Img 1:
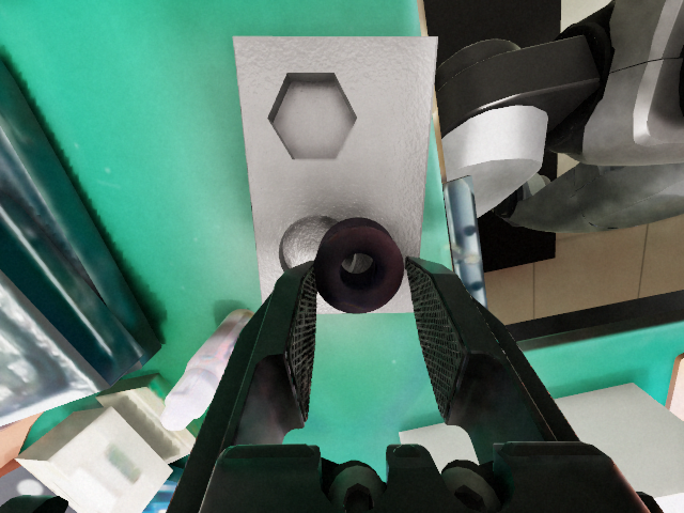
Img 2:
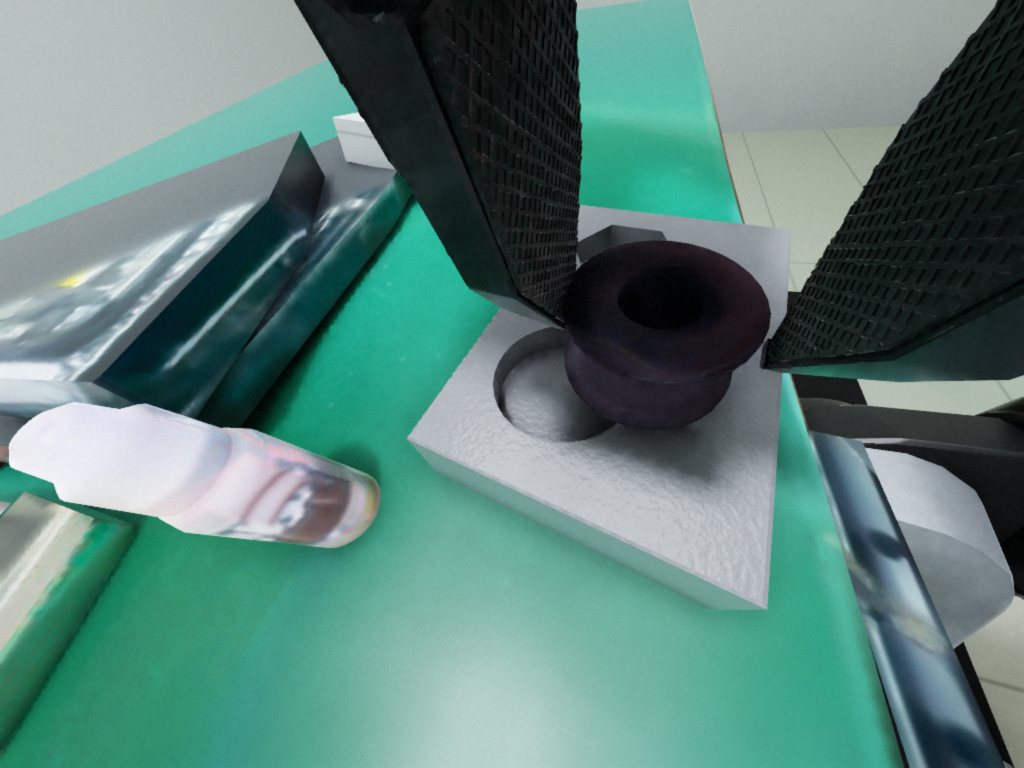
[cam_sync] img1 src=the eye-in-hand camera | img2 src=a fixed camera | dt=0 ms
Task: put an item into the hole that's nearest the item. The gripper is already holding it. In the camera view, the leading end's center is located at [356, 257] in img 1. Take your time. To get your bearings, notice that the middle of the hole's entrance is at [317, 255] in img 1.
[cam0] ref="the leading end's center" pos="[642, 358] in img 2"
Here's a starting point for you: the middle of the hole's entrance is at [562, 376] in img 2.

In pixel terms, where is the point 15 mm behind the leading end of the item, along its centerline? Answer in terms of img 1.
[359, 271]
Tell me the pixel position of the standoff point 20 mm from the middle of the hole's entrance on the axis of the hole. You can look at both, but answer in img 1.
[314, 270]
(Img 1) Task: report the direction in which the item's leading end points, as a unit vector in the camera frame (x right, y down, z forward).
[-0.02, -0.32, 0.95]
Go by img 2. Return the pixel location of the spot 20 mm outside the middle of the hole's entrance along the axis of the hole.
[563, 320]
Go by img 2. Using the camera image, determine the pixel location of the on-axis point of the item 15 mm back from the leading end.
[661, 304]
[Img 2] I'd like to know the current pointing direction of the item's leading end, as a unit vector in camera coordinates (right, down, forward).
[0.13, 0.55, 0.82]
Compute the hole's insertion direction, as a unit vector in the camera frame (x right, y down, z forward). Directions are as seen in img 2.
[0.12, 0.57, 0.81]
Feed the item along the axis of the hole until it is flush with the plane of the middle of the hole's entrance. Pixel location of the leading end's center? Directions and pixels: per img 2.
[631, 390]
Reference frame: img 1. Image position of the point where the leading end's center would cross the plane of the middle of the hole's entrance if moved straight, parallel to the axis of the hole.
[354, 249]
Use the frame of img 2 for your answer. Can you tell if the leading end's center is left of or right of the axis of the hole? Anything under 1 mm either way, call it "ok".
Right
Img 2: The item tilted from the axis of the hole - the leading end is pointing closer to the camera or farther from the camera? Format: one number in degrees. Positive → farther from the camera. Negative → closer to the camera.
1
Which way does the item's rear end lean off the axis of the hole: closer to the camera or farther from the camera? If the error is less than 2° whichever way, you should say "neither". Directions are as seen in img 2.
neither
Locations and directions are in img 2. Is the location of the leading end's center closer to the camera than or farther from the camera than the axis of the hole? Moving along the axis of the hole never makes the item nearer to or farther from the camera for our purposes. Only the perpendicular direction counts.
Closer
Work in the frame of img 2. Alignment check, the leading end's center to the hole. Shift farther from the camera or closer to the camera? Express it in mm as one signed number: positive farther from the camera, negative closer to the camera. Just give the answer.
0.8
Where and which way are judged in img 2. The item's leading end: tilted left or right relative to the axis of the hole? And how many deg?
0°
